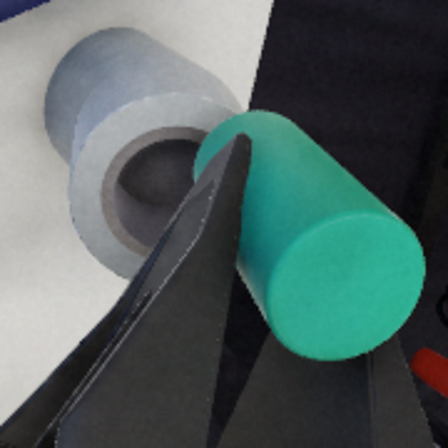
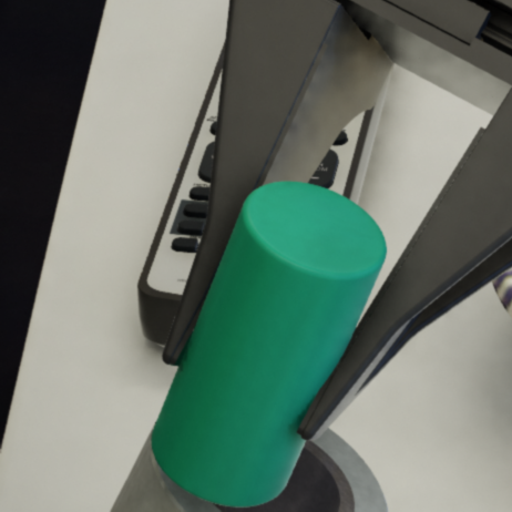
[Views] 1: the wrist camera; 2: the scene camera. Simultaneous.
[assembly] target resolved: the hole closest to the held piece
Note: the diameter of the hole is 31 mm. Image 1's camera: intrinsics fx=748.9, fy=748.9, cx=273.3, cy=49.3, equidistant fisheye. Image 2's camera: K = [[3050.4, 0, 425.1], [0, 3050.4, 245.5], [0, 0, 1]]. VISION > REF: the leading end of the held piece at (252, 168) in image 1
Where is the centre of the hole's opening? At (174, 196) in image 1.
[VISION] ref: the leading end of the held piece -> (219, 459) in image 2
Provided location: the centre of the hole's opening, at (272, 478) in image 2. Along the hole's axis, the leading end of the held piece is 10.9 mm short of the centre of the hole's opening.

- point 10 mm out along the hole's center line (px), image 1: (178, 212)
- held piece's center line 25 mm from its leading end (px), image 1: (285, 208)
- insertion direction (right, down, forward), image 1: [-0.22, -0.19, 0.96]
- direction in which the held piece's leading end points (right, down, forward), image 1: [-0.30, -0.19, 0.94]
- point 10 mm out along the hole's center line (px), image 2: (290, 444)
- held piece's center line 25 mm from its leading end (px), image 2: (257, 367)
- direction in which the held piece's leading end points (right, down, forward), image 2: [-0.34, 0.76, 0.55]
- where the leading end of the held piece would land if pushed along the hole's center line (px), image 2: (198, 497)
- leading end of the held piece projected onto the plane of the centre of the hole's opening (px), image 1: (244, 153)
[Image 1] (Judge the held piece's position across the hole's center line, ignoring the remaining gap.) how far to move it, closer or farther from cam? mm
farther, 4.0 mm
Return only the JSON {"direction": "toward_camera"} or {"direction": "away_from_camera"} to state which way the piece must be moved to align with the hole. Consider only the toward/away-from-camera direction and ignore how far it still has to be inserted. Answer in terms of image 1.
{"direction": "away_from_camera"}
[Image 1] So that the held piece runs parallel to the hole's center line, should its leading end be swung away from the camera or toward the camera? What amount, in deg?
2 degrees away
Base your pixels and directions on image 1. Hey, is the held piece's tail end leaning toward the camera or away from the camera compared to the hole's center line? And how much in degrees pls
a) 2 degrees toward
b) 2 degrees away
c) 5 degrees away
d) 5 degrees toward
b
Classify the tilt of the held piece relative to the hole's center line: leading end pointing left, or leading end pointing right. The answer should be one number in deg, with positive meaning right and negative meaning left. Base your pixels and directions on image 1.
-4
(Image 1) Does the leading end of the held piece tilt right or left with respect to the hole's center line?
left
